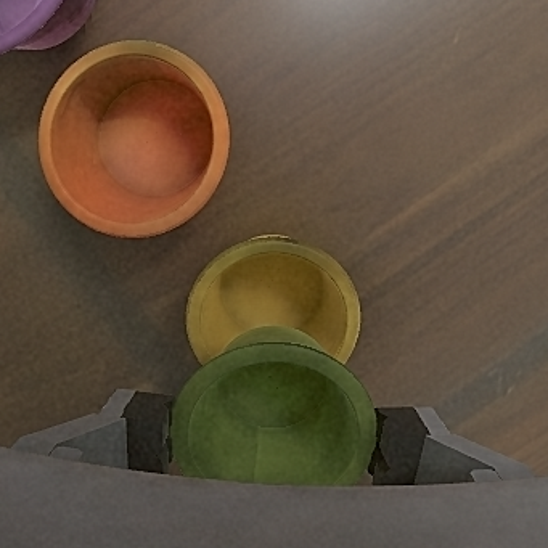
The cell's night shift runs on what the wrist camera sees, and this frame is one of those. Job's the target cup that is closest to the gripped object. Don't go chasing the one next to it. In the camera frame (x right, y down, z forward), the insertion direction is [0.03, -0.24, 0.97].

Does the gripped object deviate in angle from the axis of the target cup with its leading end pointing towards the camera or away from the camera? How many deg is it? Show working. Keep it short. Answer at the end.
If it were straight, the gripped object would be seen about 29° from end-on
It's seen about 23° from end-on
Its tail end leans 29 - 23 = 6° towards the camera, so its leading end points away from the camera
Answer: 6 degrees away
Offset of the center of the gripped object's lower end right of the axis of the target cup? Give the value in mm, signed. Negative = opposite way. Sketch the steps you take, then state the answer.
Leading end at (273, 380), target cup at (273, 325)
Gap along the axis ≈ 9.3 mm
Pushed straight in, it lands at (273, 366)
Its miss has a component of 1.8 px left
Scale that way ≈ 3.13 px/mm
Offset = 1.8 / 3.13 = 0.6 mm
Answer: -0.6
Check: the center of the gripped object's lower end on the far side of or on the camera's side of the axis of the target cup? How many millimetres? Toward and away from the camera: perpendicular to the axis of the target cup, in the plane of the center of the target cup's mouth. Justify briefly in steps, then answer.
Leading end at (273, 380), target cup at (273, 325)
Gap along the axis ≈ 9.3 mm
Pushed straight in, it lands at (273, 366)
Its miss has a component of 41.5 px away from the camera
Scale that way ≈ 2.82 px/mm
Offset = 41.5 / 2.82 = 14.7 mm
Answer: 14.7 mm to the far side
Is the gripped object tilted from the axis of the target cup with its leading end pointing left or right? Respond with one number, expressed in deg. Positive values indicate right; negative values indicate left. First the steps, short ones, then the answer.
Leading end at (273, 380)
30 mm back along its center line: (273, 426)
If it were straight, that would be at (275, 436)
The difference has a component of 1.2 px left
At about 3.95 px/mm, that's 1.2 / 3.95 = 0.3 mm
Its tail end leans asin(0.3 / 30) = 1° that way, so its leading end points right
Answer: +1
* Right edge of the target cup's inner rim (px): (347, 321)
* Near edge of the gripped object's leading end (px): (271, 324)
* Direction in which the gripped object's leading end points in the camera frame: [0.04, -0.15, 0.99]
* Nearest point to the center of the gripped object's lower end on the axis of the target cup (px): (273, 337)
